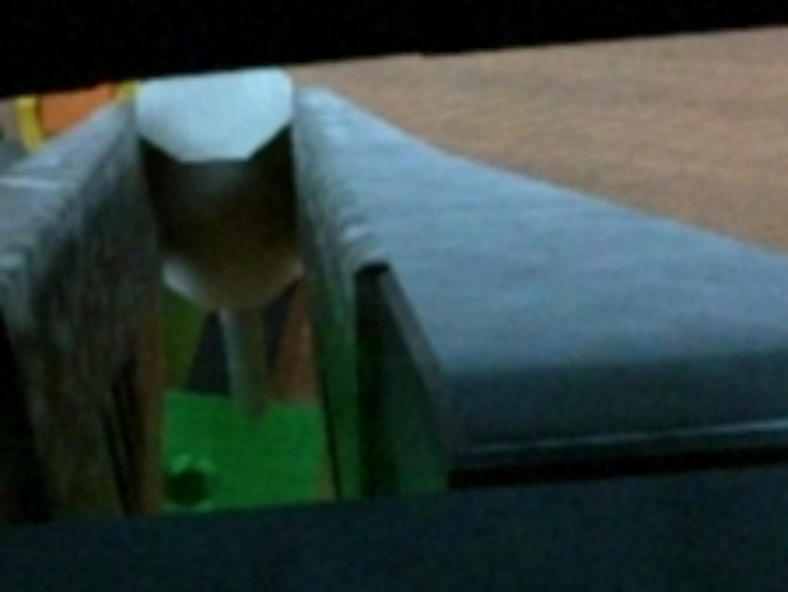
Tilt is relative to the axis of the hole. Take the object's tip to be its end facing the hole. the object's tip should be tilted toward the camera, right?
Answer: yes

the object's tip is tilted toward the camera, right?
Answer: no

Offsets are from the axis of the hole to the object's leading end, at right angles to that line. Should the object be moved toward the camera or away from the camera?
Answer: toward the camera

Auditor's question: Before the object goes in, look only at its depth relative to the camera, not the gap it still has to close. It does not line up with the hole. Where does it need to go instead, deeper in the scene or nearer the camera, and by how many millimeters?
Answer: Nearer the camera, 4 mm

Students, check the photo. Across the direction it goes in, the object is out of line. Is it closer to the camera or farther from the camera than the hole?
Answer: Farther

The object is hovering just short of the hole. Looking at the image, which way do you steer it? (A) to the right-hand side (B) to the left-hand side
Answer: B

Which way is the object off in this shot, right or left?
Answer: It's off to the right.

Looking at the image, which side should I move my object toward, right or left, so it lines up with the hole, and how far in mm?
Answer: Left, 10 mm
